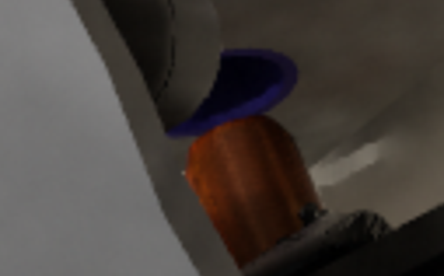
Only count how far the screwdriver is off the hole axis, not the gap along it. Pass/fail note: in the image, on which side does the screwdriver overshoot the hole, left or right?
Right
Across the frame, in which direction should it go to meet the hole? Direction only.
left
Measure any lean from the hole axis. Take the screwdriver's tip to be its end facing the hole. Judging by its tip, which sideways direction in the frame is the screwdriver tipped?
Left
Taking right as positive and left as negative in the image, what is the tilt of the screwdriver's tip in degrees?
-7°
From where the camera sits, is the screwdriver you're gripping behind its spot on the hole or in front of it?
Behind
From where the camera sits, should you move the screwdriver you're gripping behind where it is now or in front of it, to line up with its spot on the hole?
In front
